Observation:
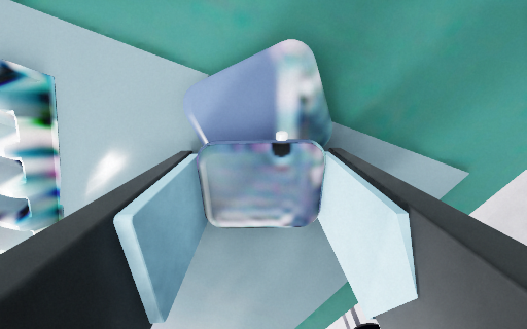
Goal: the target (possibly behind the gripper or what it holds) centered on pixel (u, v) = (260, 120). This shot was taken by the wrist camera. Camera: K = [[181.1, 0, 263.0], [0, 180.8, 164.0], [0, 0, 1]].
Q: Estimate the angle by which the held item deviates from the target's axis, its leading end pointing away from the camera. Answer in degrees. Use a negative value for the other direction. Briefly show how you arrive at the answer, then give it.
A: If it were straight, the held item would be seen about 28° from end-on
It's seen about 26° from end-on
Its tail end leans 28 - 26 = 2° toward the camera, so its leading end points away from the camera
Answer: 2
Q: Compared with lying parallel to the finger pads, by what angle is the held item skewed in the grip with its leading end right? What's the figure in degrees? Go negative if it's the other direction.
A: 0
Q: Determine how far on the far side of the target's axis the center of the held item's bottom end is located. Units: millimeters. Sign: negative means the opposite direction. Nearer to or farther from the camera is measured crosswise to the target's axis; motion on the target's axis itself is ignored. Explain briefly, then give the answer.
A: Leading end at (261, 179), target at (260, 120)
Gap along the axis ≈ 2.1 mm
Pushed straight on, it lands at (261, 177)
Its miss has a component of 56.6 px away from the camera
Scale that way ≈ 2.55 px/mm
Offset = 56.6 / 2.55 = 22.2 mm
Answer: 22.2
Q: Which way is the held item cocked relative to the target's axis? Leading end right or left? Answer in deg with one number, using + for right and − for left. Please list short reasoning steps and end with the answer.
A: Leading end at (261, 179)
10 mm back along its center line: (261, 193)
If it were straight, that would be at (261, 194)
The difference has a component of 0.2 px left
At about 2.99 px/mm, that's 0.2 / 2.99 = 0.1 mm
Its tail end leans asin(0.1 / 10) = 1° that way, so its leading end points right
Answer: 1
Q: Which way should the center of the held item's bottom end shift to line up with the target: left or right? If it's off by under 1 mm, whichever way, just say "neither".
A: neither
